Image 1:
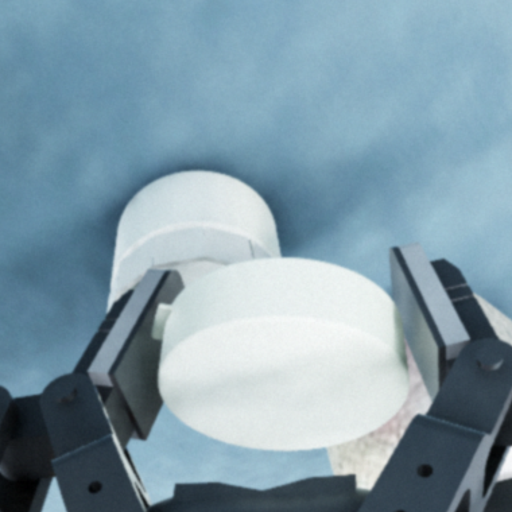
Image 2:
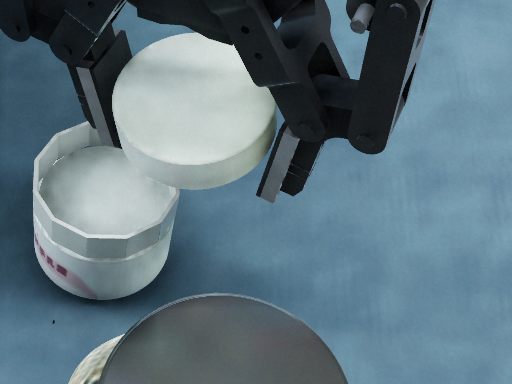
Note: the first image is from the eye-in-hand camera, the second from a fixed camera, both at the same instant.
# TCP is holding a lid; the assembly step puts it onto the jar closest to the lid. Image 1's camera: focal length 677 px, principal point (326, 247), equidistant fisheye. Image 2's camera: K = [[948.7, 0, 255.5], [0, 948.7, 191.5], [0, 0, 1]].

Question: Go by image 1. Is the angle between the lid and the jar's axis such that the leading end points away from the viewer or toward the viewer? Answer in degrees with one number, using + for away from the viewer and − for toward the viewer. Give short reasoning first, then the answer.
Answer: If it were straight, the lid would be seen about 45° from end-on
It's seen about 54° from end-on
Its rear end leans 54 - 45 = 9° away from the viewer, so its leading end points toward the viewer
Answer: -9
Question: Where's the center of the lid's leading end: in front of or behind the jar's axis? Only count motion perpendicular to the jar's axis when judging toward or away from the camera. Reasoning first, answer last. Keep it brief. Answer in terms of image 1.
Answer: Image 1: leading end at (284, 335), jar at (200, 331)
Image 2: leading end at (197, 123), jar at (107, 177)
Let g be the gap along the axis, d the offset away from image 1's camera, and s the offset to the right in image 1
s ≈ 20.7 mm
In image 1 it looks 1.7 mm out along the axis: 0.7 g + 0.71 d - 0.06 s = 1.7
In image 2 it looks 20.5 mm out along the axis: 0.58 g - 0.68 d - 0.44 s = 20.5
Solving: g = 25.9 mm, d = -21.4 mm
Answer: In front
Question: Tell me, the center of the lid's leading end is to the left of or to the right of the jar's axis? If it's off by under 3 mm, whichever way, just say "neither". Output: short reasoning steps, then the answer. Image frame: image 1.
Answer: Leading end at (284, 335), jar at (200, 331)
Gap along the axis ≈ 25.9 mm
Pushed straight on, it lands at (272, 264)
Its miss has a component of 78.1 px to the right
Scale that way ≈ 3.77 px/mm
Offset = 78.1 / 3.77 = 20.7 mm
Answer: Right
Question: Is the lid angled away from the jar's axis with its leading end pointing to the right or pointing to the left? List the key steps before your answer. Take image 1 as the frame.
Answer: Leading end at (284, 335)
10 mm back along its center line: (283, 372)
If it were straight, that would be at (289, 368)
The difference has a component of 6.1 px to the left
At about 4.6 px/mm, that's 6.1 / 4.6 = 1.3 mm
Its rear end leans asin(1.3 / 10) = 7° that way, so its leading end points to the right
Answer: Right
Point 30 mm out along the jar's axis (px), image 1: (204, 417)
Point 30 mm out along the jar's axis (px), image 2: (111, 123)
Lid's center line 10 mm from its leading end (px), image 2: (195, 105)
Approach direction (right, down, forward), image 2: [-0.17, 0.57, 0.80]
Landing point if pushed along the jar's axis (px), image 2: (189, 168)
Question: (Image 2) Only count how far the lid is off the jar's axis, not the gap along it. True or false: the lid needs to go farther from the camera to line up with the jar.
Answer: False
